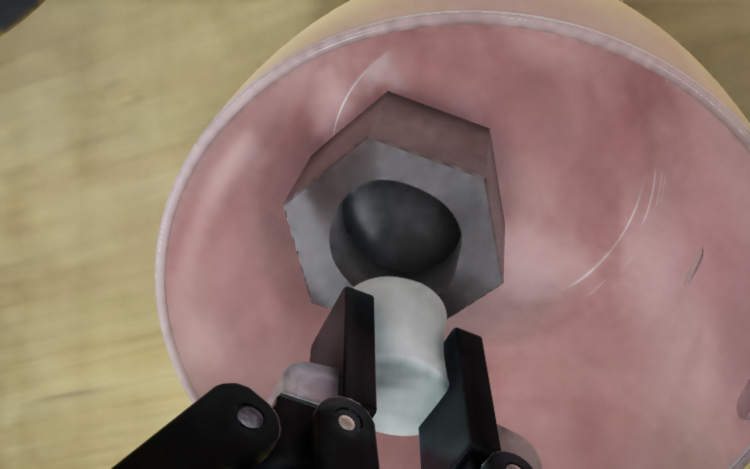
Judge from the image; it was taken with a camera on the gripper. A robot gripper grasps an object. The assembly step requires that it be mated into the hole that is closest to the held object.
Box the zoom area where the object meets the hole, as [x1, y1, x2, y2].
[210, 69, 610, 469]
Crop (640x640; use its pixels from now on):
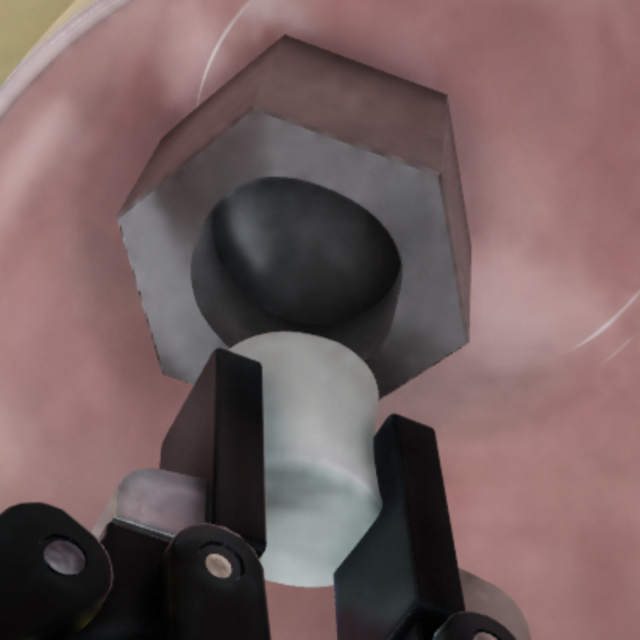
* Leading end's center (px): [288, 391]
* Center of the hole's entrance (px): [292, 281]
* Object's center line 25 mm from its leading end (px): [285, 512]
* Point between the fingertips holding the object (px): [298, 432]
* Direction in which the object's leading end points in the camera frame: [0.03, -0.62, 0.78]
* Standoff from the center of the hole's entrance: 6 mm
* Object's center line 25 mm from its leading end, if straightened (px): [264, 488]
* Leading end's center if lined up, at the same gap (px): [287, 301]
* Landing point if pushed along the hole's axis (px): [293, 370]
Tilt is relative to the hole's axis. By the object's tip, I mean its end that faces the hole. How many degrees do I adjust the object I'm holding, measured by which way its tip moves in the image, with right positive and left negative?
9°
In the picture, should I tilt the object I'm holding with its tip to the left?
No
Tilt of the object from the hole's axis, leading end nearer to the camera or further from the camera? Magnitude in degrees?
Nearer, 8 degrees
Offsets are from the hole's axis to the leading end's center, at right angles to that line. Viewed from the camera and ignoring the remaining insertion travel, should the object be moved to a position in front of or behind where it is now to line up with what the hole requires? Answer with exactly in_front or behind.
in_front
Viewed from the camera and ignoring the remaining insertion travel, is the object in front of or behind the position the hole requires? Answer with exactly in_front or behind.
behind
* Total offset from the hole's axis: 17 mm
